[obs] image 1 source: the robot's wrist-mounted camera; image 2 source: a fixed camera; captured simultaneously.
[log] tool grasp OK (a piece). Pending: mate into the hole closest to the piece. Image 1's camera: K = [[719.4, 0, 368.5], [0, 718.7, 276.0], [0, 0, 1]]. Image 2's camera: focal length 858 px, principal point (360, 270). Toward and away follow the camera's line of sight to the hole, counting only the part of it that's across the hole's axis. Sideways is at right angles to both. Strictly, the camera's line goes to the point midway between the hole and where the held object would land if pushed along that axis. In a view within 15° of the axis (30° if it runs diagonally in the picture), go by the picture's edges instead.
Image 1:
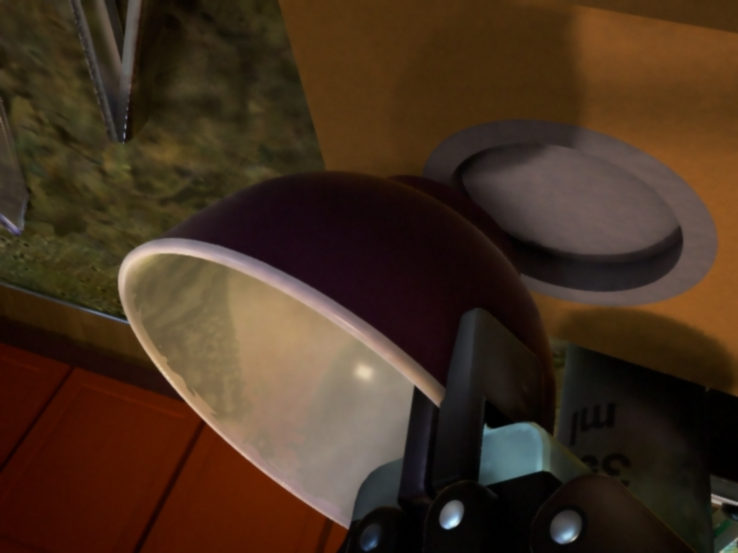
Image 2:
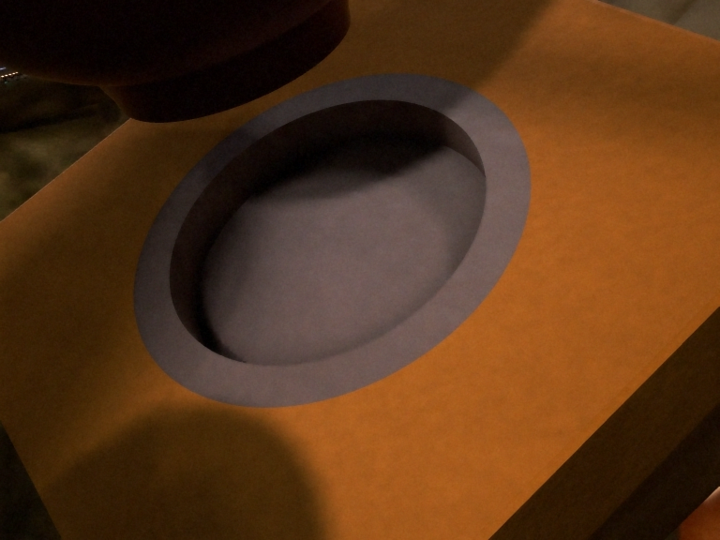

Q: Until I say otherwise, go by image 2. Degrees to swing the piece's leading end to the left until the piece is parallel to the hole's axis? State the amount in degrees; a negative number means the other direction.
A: -7
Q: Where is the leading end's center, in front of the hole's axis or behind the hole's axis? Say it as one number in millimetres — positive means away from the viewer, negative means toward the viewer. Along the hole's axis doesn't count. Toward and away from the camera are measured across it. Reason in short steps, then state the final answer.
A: Image 2: leading end at (233, 55), hole at (319, 219)
Image 1: leading end at (436, 248), hole at (557, 225)
Let g be the gap along the axis, d the offset away from image 2's camera, and s the offset to the right in image 2
s ≈ 2.0 mm
In image 2 it looks 38.4 mm out along the axis: 0.74 g + 0.67 d - 0.01 s = 38.4
In image 1 it looks -29.1 mm across the axis (right is positive): -0.99 d + 0.16 s = -29.1
Solving: g = 25.0 mm, d = 29.7 mm
=> +29.7
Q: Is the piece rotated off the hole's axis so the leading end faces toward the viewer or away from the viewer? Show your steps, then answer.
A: If it were straight, the piece would be seen about 60° from end-on
It's seen about 70° from end-on
Its rear end leans 70 - 60 = 10° away from the viewer, so its leading end points toward the viewer
=> toward
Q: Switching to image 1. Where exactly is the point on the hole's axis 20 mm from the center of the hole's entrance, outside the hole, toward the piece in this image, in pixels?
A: (537, 280)
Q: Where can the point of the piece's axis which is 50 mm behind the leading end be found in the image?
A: (338, 380)
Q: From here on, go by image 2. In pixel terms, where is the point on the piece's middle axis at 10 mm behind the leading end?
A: (214, 10)
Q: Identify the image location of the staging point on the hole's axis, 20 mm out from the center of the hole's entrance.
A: (278, 151)
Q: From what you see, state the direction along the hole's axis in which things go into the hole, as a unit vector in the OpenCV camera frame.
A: [0.35, 0.60, 0.72]
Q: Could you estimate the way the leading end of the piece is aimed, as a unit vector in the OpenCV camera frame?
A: [0.30, 0.75, 0.59]
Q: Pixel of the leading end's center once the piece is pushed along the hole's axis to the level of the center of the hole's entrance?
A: (283, 139)
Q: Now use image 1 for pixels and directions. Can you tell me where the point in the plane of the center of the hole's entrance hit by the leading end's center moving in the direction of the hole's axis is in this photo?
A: (467, 181)
